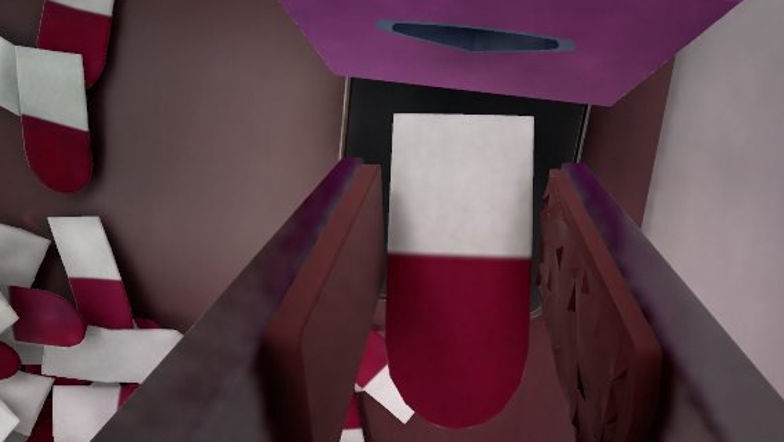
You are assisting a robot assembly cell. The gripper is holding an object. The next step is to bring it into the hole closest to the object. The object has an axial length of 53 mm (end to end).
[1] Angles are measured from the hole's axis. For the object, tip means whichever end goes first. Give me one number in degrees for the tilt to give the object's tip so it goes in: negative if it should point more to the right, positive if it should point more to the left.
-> -6°
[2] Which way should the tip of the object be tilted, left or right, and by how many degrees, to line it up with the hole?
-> Right, 6 degrees
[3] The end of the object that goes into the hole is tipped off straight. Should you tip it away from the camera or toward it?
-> away
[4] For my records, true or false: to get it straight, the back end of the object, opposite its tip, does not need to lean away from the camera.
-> True
